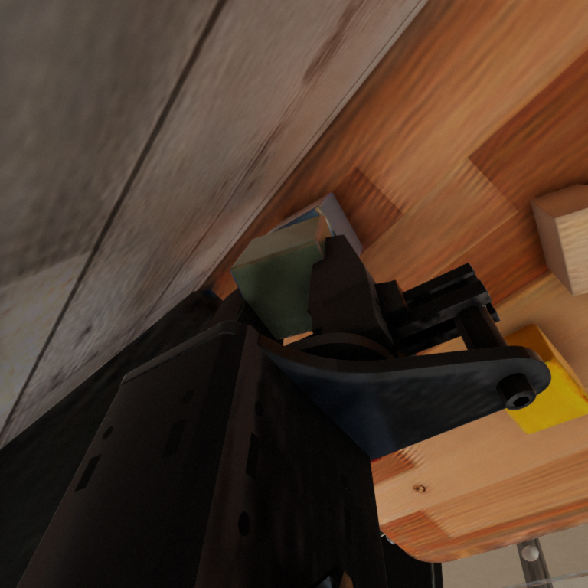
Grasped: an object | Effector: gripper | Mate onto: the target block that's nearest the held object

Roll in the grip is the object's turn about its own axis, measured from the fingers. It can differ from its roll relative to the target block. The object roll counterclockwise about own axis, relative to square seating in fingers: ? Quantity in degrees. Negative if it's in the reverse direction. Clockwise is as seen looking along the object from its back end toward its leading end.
-11
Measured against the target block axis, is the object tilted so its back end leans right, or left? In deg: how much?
right, 8°
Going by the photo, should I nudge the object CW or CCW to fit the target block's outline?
Nudge it 11° CCW.
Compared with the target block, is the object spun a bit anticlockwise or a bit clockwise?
clockwise
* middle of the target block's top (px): (305, 255)
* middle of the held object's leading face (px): (300, 261)
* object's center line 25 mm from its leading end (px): (291, 290)
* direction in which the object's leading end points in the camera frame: [0.13, -0.45, 0.88]
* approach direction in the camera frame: [0.28, -0.43, 0.86]
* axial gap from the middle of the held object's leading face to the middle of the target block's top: 8 mm
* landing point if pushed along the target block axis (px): (305, 254)
